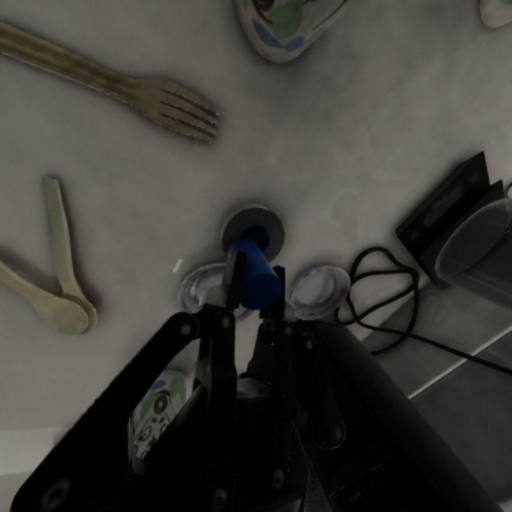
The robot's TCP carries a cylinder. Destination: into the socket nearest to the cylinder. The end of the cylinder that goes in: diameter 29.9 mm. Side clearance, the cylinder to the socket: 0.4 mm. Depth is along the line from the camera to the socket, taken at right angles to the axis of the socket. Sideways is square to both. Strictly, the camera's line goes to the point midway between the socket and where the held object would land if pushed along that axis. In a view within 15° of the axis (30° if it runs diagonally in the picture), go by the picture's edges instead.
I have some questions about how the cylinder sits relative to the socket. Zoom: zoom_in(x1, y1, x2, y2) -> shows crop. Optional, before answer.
zoom_in(200, 200, 300, 300)
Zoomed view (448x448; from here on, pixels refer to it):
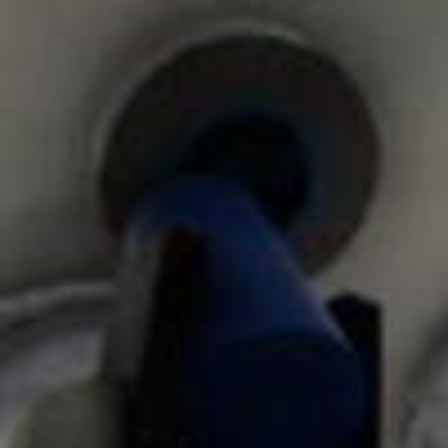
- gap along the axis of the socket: 4.4 mm
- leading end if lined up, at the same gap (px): (251, 190)
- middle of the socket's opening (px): (246, 182)
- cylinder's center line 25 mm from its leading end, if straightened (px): (219, 297)
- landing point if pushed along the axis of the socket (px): (192, 229)
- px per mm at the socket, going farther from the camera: 4.2
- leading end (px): (195, 238)
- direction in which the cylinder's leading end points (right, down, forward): [-0.25, -0.43, 0.87]

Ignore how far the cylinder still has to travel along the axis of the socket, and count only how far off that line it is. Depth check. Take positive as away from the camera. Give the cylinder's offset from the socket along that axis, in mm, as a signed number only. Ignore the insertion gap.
+4.3

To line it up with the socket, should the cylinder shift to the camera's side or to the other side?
the camera's side
